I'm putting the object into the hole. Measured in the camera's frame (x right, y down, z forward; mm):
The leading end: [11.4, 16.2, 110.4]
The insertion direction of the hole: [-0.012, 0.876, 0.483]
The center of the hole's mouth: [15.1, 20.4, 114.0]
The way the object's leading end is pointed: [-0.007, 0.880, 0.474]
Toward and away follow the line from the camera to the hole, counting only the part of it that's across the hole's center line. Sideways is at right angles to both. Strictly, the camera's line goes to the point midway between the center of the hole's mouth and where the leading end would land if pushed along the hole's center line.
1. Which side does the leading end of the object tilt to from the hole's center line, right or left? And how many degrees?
0 degrees
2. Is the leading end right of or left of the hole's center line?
Left
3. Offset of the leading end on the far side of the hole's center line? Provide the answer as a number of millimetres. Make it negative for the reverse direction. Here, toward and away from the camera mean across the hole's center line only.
-2
